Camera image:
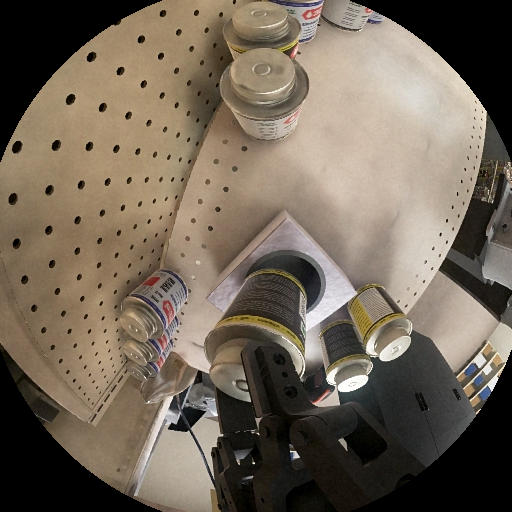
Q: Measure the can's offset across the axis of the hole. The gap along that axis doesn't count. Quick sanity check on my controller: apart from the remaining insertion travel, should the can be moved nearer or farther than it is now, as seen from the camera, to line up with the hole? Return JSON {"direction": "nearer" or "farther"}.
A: {"direction": "nearer"}

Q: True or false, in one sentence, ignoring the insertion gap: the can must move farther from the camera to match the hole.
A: False, it must not move farther from the camera.

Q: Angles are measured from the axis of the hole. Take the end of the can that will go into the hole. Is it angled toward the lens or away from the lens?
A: Away from the lens

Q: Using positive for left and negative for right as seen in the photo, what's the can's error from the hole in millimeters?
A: +13 mm

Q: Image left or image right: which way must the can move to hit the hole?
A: Image right

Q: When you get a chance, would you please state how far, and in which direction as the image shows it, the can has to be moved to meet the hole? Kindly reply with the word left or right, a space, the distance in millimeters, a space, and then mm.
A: right 13 mm

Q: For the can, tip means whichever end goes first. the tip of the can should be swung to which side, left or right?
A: left
